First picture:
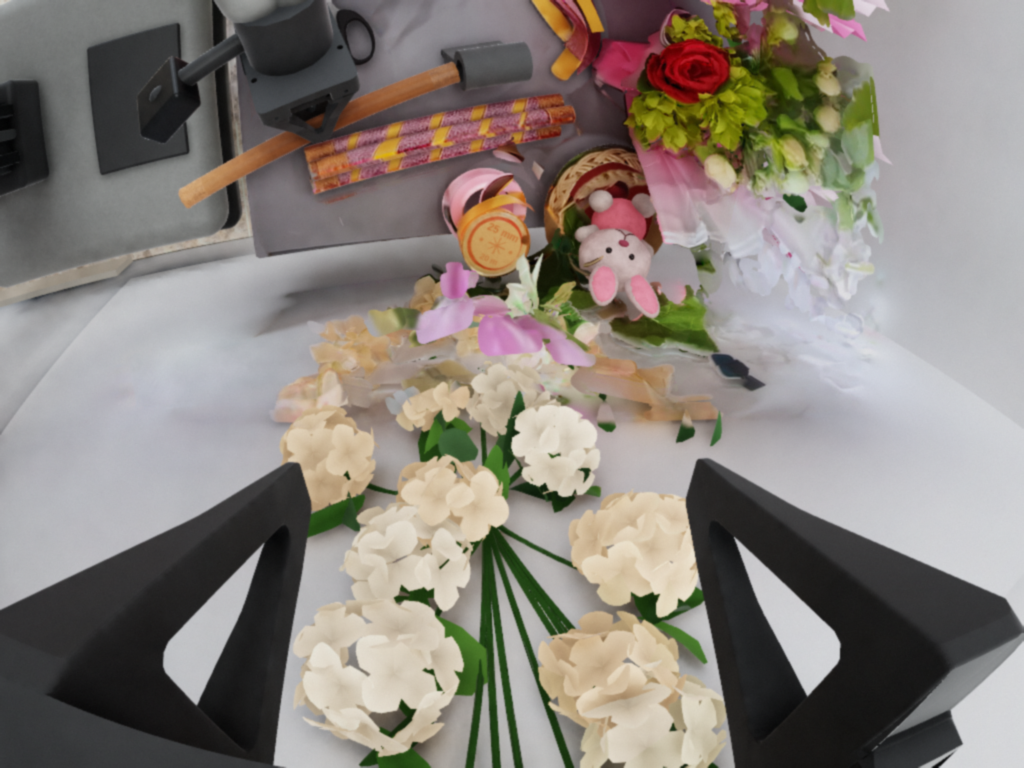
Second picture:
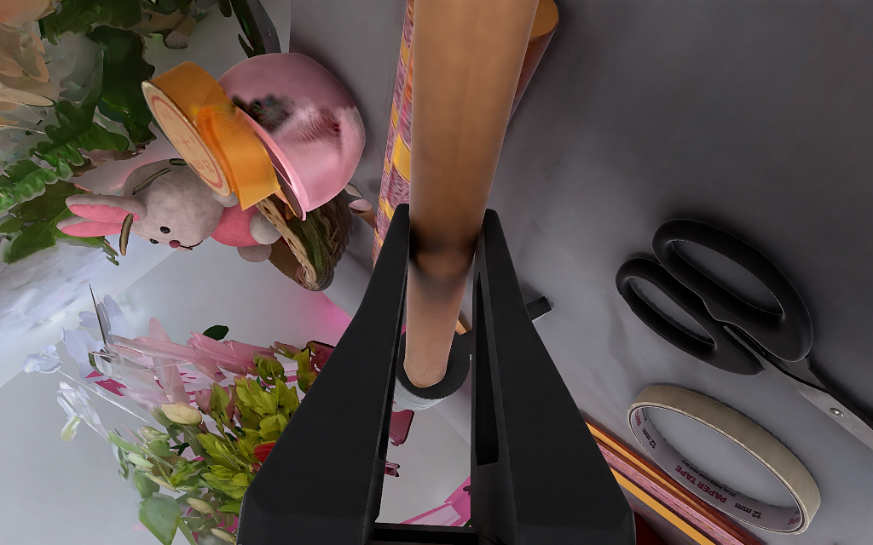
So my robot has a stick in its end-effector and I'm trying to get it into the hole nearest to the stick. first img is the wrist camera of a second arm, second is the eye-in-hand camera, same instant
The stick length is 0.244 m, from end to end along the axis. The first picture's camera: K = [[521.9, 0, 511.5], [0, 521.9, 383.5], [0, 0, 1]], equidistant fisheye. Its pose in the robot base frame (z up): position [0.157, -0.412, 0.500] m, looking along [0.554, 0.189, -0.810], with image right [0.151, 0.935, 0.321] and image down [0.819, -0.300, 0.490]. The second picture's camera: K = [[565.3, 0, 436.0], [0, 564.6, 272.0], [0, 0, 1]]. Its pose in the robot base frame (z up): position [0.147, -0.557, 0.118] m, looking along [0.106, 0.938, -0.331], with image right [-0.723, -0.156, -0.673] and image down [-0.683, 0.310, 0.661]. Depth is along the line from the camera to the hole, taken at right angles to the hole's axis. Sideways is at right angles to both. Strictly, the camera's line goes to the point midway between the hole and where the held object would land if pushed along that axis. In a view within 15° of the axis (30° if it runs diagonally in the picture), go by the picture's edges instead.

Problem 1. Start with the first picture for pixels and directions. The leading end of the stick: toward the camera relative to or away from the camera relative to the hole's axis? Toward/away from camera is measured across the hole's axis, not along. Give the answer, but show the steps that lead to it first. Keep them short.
The first picture: leading end at [456, 71], hole at [460, 70]
The second picture: leading end at [425, 366], hole at [431, 359]
Let g be the gap along the axis, d the offset away from the first picture's camera, and s the offset downward in the first picture
s ≈ -0.1 mm
In the first picture it looks 2.9 mm out along the axis: 0.97 g + 0.24 d = 2.9
In the second picture it looks -4.3 mm out along the axis: 0.22 g + 0.97 d + 0.05 s = -4.3
Solving: g = 4.3 mm, d = -5.4 mm
=> Toward
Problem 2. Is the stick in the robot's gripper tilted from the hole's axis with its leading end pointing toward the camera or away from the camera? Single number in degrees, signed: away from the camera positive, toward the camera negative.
-1
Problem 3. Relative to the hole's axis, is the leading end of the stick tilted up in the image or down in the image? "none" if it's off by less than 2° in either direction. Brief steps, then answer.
Leading end at [456, 71]
50 mm back along its center line: [398, 92]
If it were straight, that would be at [395, 83]
The difference has a component of 9.6 px down in the image
At about 1.2 px/mm, that's 9.6 / 1.2 = 8.0 mm
Its tail end leans asin(8.0 / 50) = 9° that way, so its leading end points up in the image
=> Up
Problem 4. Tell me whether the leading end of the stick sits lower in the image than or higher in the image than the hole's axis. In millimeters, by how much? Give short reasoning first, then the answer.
Leading end at [456, 71], hole at [460, 70]
Gap along the axis ≈ 4.2 mm
Pushed straight in, it lands at [461, 70]
Its miss has a component of 0.1 px up in the image
Scale that way ≈ 1.16 px/mm
Offset = 0.1 / 1.16 = 0.1 mm
=> Higher, 0.1 mm
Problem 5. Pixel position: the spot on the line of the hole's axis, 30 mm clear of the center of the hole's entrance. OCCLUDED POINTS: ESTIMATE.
[424, 77]
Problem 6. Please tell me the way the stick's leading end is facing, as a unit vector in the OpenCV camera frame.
[0.91, -0.41, 0.08]
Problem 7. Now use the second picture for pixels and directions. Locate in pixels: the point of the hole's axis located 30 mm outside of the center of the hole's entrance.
[443, 347]
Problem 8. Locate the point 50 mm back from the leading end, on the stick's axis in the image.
[430, 327]
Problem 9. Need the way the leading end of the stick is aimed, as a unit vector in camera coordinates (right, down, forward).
[-0.06, 0.43, 0.90]
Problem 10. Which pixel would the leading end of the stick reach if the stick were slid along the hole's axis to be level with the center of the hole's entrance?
[423, 368]
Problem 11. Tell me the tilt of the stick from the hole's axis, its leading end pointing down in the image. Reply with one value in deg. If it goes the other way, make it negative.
7
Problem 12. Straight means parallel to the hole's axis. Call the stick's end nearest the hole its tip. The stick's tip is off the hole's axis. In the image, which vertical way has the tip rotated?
Down
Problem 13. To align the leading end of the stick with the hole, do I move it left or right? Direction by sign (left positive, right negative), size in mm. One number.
-3.7
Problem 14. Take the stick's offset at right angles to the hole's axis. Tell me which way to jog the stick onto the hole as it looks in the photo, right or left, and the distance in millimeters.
Right, 3.7 millimeters
